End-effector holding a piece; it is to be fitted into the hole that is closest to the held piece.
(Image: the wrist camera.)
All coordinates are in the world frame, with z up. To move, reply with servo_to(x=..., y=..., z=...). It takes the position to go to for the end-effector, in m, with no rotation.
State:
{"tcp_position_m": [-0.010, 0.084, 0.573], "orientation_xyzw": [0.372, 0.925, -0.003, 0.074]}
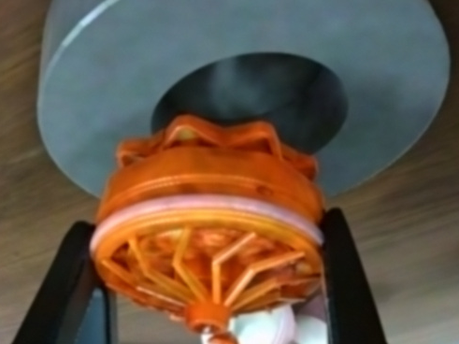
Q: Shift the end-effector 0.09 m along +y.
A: servo_to(x=-0.010, y=0.174, z=0.573)
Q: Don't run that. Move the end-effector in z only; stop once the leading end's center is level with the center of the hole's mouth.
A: servo_to(x=-0.010, y=0.084, z=0.553)
